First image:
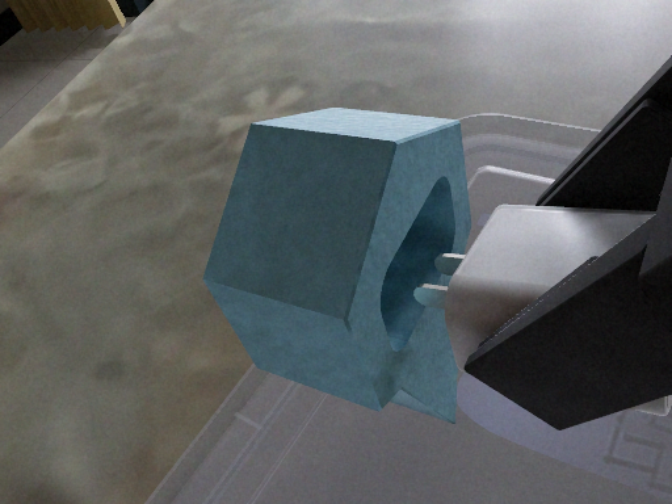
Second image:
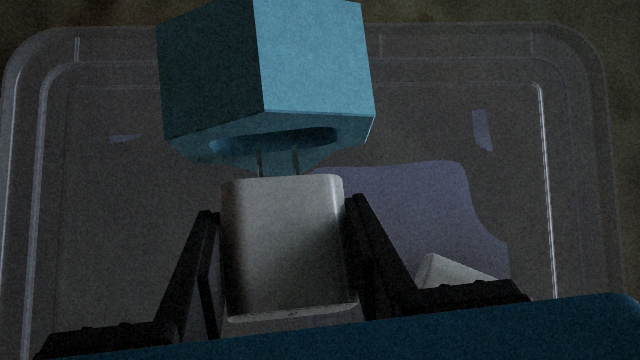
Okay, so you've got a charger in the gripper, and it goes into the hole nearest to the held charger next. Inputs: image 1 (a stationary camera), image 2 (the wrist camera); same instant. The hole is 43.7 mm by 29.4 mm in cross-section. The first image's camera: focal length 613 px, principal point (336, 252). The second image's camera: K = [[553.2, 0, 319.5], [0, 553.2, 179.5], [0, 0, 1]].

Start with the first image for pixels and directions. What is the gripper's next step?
Swing the charger's back end 5° toward the bottom of the picture and 7° to the far side, pivoting on its leading end. Twist it 10° counterclockwise, as seen from its back end. Move the charger 3.6 mm toward the top of the picture and 4.3 mm to the near side. Then slide it straight in.

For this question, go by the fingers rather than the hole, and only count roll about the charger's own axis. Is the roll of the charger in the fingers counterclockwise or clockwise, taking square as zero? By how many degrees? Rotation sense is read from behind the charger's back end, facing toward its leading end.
Clockwise, 8°
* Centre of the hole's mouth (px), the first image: (422, 262)
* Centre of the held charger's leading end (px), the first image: (425, 278)
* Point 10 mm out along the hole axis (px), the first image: (459, 271)
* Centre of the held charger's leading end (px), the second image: (275, 146)
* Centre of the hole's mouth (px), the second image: (275, 142)
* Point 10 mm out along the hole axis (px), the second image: (278, 170)
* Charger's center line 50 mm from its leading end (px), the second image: (289, 287)
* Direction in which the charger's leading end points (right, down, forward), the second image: [-0.12, -0.94, 0.31]
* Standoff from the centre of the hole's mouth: 0.3 mm
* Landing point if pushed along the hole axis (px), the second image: (275, 146)
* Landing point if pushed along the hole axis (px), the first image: (424, 277)
